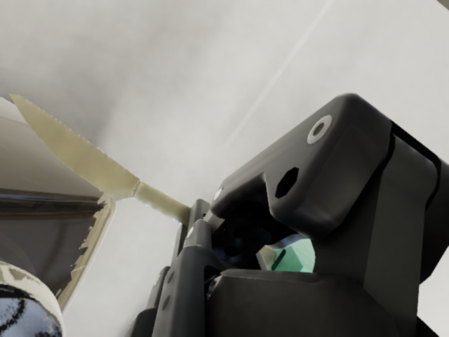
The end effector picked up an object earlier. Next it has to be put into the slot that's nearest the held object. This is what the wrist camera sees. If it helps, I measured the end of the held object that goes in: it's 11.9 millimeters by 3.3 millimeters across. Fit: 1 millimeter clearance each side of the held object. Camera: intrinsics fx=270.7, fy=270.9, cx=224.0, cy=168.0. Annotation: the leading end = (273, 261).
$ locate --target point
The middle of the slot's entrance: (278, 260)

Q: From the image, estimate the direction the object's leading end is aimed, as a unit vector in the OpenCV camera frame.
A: [0.83, 0.52, 0.20]

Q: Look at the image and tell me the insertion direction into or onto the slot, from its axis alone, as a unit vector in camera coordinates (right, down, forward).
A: [0.86, 0.51, 0.09]

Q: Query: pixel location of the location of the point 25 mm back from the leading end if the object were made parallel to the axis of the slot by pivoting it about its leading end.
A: (234, 239)

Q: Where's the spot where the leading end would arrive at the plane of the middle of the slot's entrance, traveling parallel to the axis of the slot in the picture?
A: (275, 262)

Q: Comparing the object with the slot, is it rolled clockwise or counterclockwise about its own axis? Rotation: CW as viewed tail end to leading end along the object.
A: counterclockwise

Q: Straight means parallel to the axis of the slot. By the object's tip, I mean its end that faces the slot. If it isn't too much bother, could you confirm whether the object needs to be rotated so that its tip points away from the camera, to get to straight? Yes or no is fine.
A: No

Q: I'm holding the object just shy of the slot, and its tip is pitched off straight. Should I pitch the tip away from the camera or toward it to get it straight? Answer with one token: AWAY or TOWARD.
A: TOWARD

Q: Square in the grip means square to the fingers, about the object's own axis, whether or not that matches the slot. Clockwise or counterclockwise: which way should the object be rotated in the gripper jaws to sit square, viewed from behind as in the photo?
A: Clockwise
